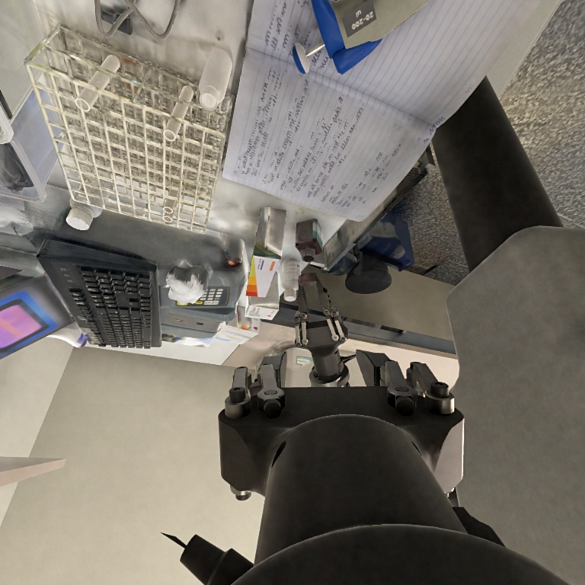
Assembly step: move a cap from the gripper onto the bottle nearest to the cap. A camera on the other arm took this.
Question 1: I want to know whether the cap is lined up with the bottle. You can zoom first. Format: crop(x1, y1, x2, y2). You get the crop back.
crop(270, 220, 370, 320)
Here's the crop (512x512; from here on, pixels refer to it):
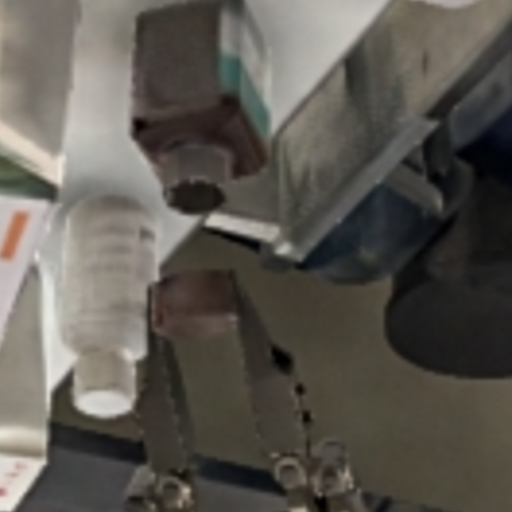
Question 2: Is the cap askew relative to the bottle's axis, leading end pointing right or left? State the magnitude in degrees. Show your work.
Leading end at [193, 282]
10 mm back along its center line: [196, 313]
If it were straight, that would be at [193, 310]
The difference has a component of 3.4 px right
At about 3.16 px/mm, that's 3.4 / 3.16 = 1.1 mm
Its back end leans asin(1.1 / 10) = 6° that way, so its leading end points left
Answer: Left, 6°
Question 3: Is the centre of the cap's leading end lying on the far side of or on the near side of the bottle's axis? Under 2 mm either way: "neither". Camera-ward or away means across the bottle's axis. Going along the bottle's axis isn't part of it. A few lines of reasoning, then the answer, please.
Leading end at [193, 282], bottle at [196, 197]
Gap along the axis ≈ 28.4 mm
Pushed straight on, it lands at [195, 208]
Its miss has a component of 11.1 px to the far side
Scale that way ≈ 1.77 px/mm
Offset = 11.1 / 1.77 = 6.3 mm
Answer: Far side
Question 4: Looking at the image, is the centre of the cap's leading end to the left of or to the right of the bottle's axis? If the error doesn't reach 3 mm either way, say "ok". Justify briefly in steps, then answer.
Leading end at [193, 282], bottle at [196, 197]
Gap along the axis ≈ 28.4 mm
Pushed straight on, it lands at [195, 208]
Its miss has a component of 1.7 px left
Scale that way ≈ 3.07 px/mm
Offset = 1.7 / 3.07 = 0.6 mm
Answer: ok
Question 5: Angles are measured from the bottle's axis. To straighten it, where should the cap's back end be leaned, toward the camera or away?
It should be leaned toward the camera.
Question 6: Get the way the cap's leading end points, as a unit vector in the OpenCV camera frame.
[-0.08, -0.96, 0.26]
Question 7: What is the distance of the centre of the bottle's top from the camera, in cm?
49.3 cm
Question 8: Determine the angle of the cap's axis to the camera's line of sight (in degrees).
72°
